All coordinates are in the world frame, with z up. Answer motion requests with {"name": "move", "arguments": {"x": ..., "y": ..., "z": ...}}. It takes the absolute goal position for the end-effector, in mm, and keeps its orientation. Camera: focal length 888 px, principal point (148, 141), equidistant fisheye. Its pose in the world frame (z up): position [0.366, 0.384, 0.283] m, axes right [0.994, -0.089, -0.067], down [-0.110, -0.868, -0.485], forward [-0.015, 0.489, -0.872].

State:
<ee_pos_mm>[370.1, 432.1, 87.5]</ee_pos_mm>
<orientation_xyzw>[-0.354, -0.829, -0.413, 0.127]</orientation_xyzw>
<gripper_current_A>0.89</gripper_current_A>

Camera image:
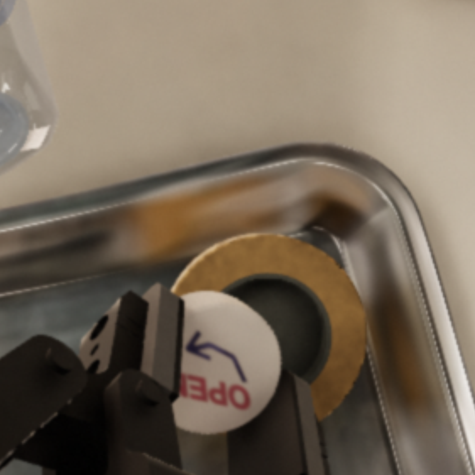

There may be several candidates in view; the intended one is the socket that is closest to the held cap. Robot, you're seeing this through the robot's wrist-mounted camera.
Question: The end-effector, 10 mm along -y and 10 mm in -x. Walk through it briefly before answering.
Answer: Now at [370.1, 432.1, 87.5]
Move by [-10.0, -10.0, 0.0]
x: 370.1 - 10.0 = 360.1
y: 432.1 - 10.0 = 422.1
z: 87.5 + 0.0 = 87.5
Final answer: {"name": "move", "arguments": {"x": 360.1, "y": 422.1, "z": 87.5}}
